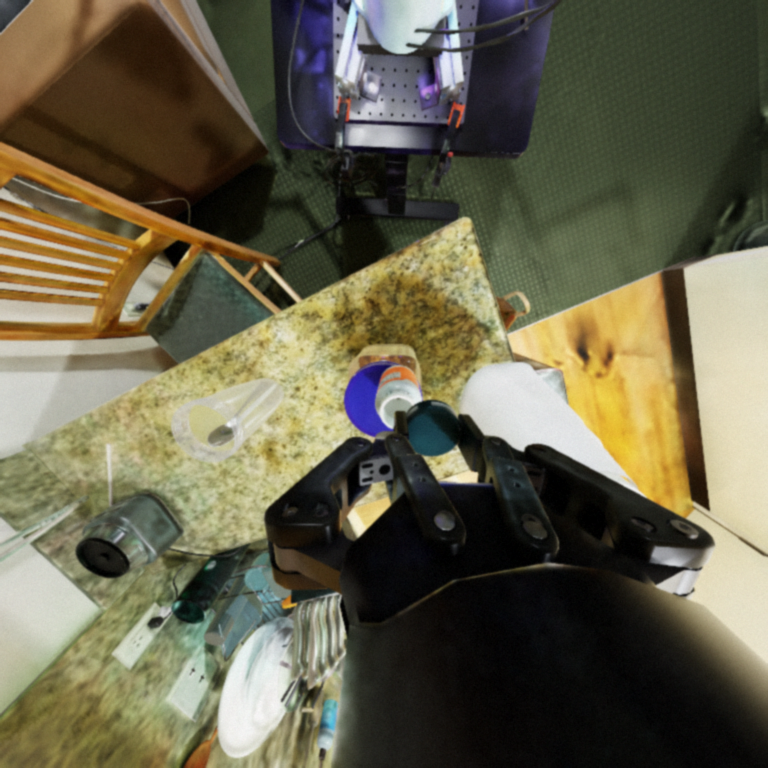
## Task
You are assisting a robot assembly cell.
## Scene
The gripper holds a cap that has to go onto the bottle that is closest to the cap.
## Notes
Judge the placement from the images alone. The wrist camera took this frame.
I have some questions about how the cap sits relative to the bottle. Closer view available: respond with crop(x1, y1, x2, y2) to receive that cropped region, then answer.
crop(350, 290, 510, 450)
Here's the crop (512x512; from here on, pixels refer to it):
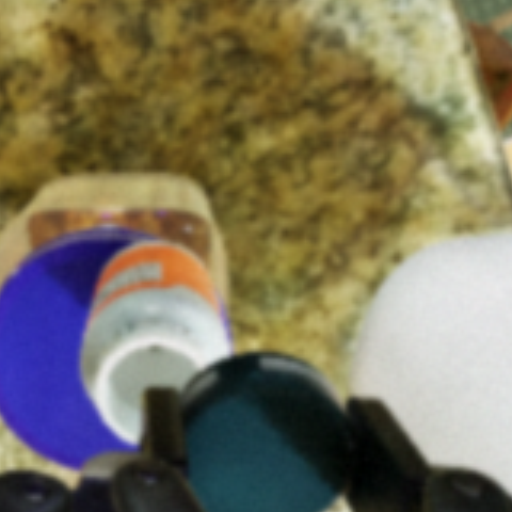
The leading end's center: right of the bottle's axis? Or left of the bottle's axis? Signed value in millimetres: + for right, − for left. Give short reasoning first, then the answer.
Leading end at (256, 426), bottle at (155, 394)
Gap along the axis ≈ 56.0 mm
Pushed straight on, it lands at (232, 340)
Its miss has a component of 82.7 px right
Scale that way ≈ 3.38 px/mm
Offset = 82.7 / 3.38 = 24.5 mm
Final answer: 24.5
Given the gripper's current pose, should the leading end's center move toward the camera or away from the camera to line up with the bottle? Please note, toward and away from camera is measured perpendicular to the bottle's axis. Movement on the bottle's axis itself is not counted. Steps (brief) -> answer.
Leading end at (256, 426), bottle at (155, 394)
Gap along the axis ≈ 56.0 mm
Pushed straight on, it lands at (232, 340)
Its miss has a component of 44.4 px toward the camera
Scale that way ≈ 3.13 px/mm
Offset = 44.4 / 3.13 = 14.2 mm
Final answer: away
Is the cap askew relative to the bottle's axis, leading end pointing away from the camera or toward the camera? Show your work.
If it were straight, the cap would be seen about 27° from end-on
It's seen about 35° from end-on
Its back end leans 35 - 27 = 8° away from the camera, so its leading end points toward the camera
Final answer: toward
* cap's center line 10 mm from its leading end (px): (262, 453)
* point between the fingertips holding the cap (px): (257, 429)
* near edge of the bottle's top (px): (147, 337)
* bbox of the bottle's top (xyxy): [95, 337, 216, 448]
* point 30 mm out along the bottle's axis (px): (155, 440)
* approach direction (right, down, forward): [0.06, -0.29, 0.95]
